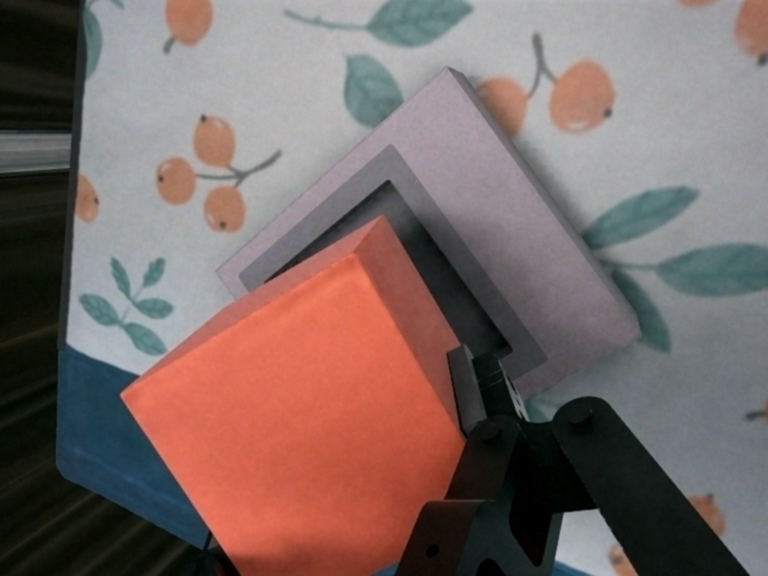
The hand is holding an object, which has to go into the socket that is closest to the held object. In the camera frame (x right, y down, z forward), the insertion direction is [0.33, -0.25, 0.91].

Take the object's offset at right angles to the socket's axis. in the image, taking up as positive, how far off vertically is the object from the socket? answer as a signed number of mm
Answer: -6.5 mm
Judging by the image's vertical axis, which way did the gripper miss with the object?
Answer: Down
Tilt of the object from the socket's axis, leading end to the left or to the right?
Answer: left
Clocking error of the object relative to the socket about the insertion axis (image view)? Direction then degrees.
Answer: CW 7.6 deg
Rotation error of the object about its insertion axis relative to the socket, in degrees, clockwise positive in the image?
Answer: +7.6
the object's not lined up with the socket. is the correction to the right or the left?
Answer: to the right
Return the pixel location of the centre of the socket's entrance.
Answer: [377, 317]
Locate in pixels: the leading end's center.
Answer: [353, 353]
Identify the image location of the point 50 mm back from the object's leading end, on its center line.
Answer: [326, 424]
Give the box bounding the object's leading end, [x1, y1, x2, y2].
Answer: [216, 213, 491, 475]
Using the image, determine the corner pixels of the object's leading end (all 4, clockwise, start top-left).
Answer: [216, 312], [383, 213], [491, 395], [326, 475]
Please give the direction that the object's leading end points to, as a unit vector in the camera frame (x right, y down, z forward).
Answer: [0.09, -0.26, 0.96]
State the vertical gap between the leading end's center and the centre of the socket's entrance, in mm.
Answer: 21.7 mm
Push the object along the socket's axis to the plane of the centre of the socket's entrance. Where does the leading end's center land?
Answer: [375, 333]
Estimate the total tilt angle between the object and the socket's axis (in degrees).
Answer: 14.3 degrees
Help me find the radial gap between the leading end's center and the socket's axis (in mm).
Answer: 6.6 mm
